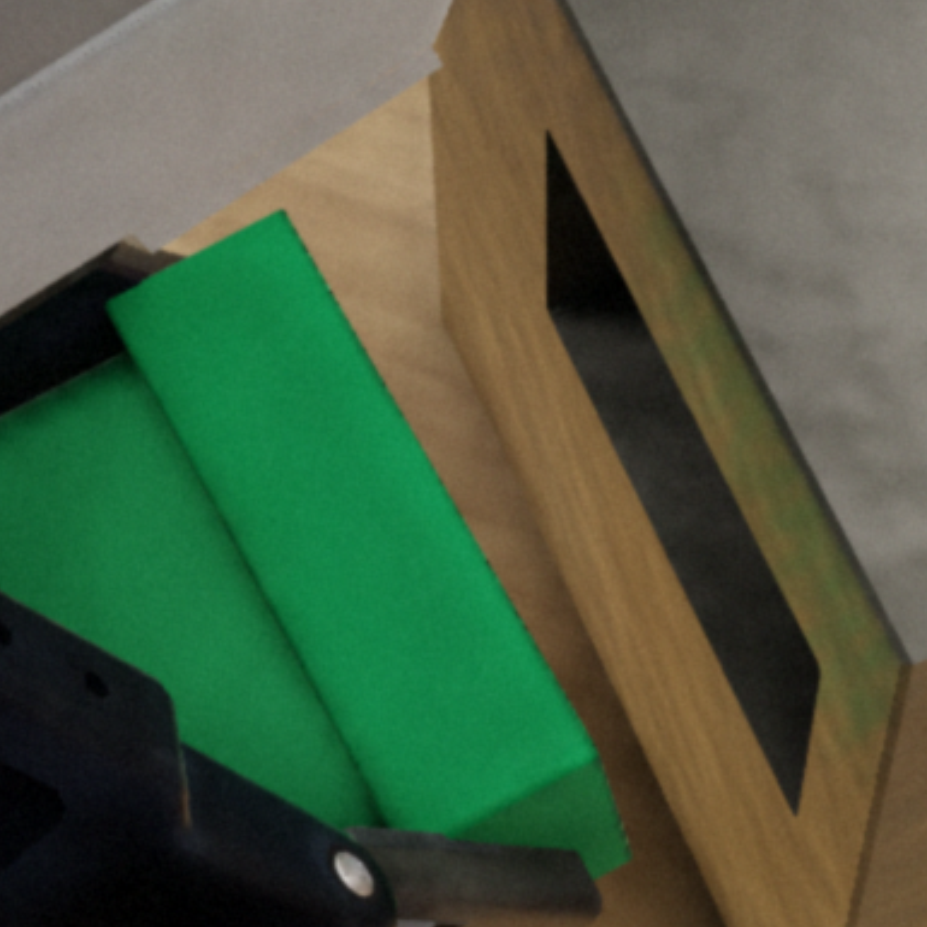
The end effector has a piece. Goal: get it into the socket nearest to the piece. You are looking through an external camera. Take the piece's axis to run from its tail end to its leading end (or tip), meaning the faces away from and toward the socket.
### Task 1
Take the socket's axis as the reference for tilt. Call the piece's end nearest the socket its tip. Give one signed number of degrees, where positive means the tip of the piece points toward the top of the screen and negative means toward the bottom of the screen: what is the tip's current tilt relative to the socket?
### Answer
9

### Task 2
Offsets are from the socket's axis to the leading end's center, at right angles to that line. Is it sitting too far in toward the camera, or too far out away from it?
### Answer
Too far in toward the camera

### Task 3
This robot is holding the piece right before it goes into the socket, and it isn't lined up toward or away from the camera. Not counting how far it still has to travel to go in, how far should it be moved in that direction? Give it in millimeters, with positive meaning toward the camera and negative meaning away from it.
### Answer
-1.6 mm

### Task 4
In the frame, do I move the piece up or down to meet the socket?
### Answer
down

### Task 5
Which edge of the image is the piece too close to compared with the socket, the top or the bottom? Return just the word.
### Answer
top

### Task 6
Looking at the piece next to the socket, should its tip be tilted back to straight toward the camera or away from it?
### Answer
Its tip should be tilted back away from the camera.

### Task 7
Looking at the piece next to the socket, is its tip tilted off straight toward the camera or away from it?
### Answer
Its tip is tilted off toward the camera.

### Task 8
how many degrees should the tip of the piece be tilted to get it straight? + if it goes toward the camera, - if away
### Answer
-6°
